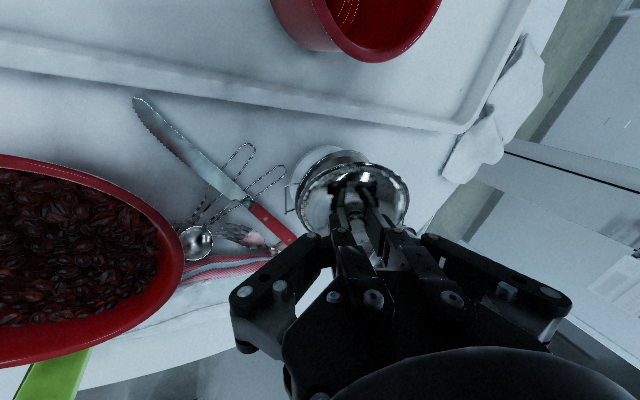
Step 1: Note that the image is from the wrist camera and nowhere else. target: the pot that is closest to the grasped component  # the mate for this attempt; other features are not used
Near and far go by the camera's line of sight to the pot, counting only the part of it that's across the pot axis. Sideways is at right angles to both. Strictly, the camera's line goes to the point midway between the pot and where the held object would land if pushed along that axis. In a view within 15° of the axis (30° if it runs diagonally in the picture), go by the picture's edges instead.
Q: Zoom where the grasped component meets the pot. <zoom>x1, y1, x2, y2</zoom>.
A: <zoom>170, 70, 420, 320</zoom>
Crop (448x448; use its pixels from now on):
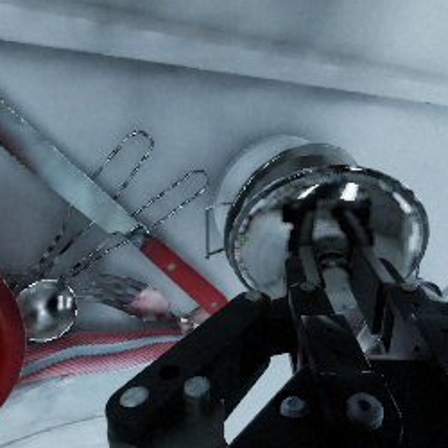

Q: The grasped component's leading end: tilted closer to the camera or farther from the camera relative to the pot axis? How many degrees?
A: farther, 13 degrees

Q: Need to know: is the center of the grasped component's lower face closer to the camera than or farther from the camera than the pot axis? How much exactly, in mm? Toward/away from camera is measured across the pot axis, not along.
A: closer, 21.1 mm

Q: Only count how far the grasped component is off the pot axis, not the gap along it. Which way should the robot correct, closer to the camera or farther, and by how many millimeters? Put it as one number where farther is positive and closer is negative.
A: +21.1 mm

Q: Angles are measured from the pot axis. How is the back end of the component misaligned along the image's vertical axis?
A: Tilted down

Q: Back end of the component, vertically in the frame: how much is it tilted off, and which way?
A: 24°, down

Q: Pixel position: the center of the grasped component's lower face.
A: [327, 249]

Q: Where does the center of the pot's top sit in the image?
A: [301, 223]

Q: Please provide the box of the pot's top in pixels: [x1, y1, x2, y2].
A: [224, 144, 367, 288]

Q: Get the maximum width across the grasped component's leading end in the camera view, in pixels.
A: 201 px

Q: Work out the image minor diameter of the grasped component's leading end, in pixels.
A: 145 px

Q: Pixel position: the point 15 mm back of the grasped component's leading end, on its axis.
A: [331, 271]

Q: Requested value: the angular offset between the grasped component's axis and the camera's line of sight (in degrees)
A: 44 degrees

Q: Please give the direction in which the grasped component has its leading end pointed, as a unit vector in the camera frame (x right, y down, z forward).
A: [-0.01, -0.65, 0.76]

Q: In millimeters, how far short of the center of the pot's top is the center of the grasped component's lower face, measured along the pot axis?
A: 45.8 mm

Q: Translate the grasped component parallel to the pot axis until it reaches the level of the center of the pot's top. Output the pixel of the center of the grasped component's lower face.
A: [281, 206]

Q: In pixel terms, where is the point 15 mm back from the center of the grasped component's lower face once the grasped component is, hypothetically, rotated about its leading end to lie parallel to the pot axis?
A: [345, 266]

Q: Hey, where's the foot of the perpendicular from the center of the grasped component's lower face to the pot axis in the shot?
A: [346, 266]
